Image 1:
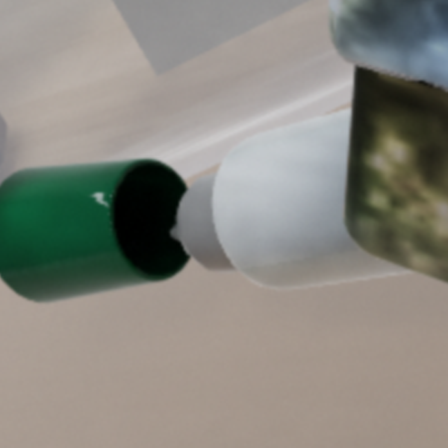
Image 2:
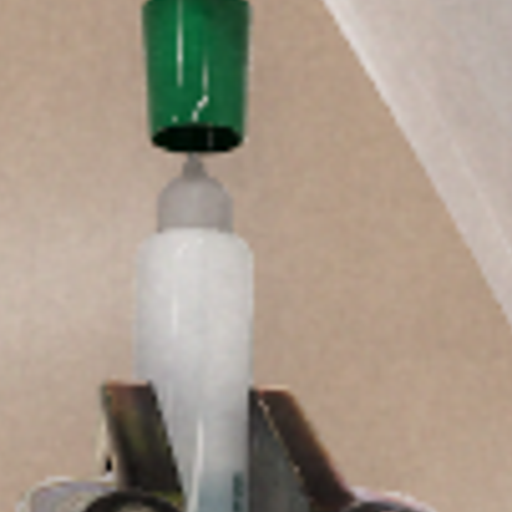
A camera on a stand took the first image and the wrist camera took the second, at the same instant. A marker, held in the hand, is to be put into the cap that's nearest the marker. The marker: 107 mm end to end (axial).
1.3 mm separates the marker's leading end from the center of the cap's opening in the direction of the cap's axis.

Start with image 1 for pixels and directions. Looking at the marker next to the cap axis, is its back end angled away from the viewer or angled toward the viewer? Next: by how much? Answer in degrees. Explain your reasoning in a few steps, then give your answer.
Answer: If it were straight, the marker would be seen about 45° from end-on
It's seen about 43° from end-on
Its back end leans 45 - 43 = 2° toward the viewer, so its leading end points away from the viewer
Answer: Toward, 2°
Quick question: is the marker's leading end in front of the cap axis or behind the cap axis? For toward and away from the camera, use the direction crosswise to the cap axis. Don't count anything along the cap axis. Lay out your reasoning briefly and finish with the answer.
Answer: Image 1: leading end at (173, 233), cap at (155, 219)
Image 2: leading end at (194, 152), cap at (197, 139)
Let g be the gap along the axis, d the offset away from image 1's camera, and s the offset downward in image 1
s ≈ 1.9 mm
In image 1 it looks 1.8 mm out along the axis: 0.7 g + 0.71 d - 0.01 s = 1.8
In image 2 it looks 2.0 mm out along the axis: 0.94 g + 0.24 d + 0.23 s = 2.0
Solving: g = 1.3 mm, d = 1.2 mm
Answer: Behind
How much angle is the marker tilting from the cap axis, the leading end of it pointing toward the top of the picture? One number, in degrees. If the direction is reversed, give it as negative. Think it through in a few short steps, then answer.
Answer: Leading end at (173, 233)
20 mm back along its center line: (294, 207)
If it were straight, that would be at (301, 217)
The difference has a component of 10.3 px toward the top of the picture
At about 9.11 px/mm, that's 10.3 / 9.11 = 1.1 mm
Its back end leans asin(1.1 / 20) = 3° that way, so its leading end points toward the bottom of the picture
Answer: -3
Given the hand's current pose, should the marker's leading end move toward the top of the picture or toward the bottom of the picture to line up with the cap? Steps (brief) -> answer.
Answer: Leading end at (173, 233), cap at (155, 219)
Gap along the axis ≈ 1.3 mm
Pushed straight in, it lands at (165, 234)
Its miss has a component of 15.4 px toward the bottom of the picture
Scale that way ≈ 8.21 px/mm
Offset = 15.4 / 8.21 = 1.9 mm
Answer: Up
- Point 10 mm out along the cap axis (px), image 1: (216, 211)
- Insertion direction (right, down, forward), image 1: [-0.79, 0.05, 0.61]
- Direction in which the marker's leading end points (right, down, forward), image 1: [-0.75, 0.10, 0.65]
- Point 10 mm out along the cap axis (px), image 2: (197, 202)
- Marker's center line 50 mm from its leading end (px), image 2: (190, 477)
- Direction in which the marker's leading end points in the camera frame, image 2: [0.06, -0.97, 0.25]
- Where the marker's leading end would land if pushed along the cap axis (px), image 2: (194, 144)
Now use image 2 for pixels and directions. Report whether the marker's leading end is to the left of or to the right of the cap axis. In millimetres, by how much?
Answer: Left, 0.5 mm
